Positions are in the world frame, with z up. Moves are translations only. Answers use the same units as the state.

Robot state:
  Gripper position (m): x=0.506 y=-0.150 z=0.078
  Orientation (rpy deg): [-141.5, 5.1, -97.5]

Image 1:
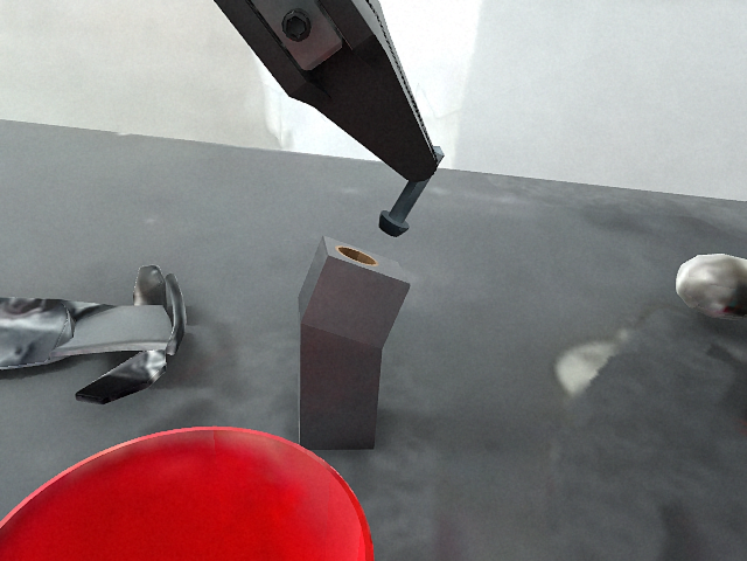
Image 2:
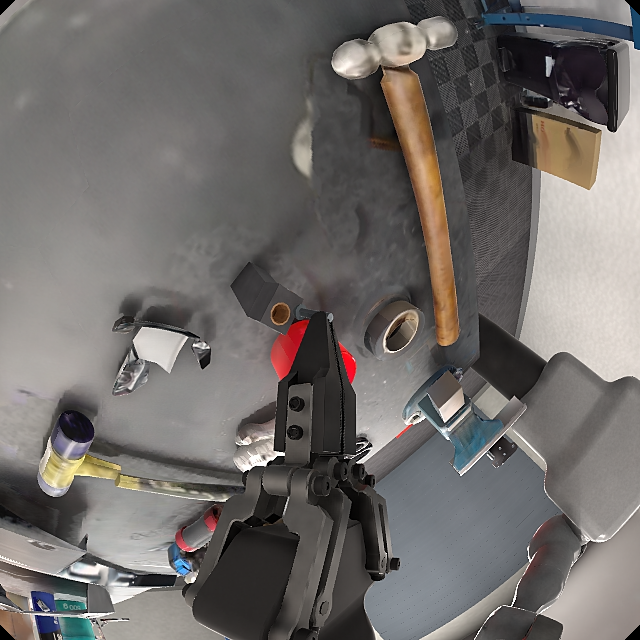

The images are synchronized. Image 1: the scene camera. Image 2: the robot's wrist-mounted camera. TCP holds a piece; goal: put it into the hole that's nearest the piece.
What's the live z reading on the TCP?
0.078 m

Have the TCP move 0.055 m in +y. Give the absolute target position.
x=0.506 y=-0.095 z=0.078
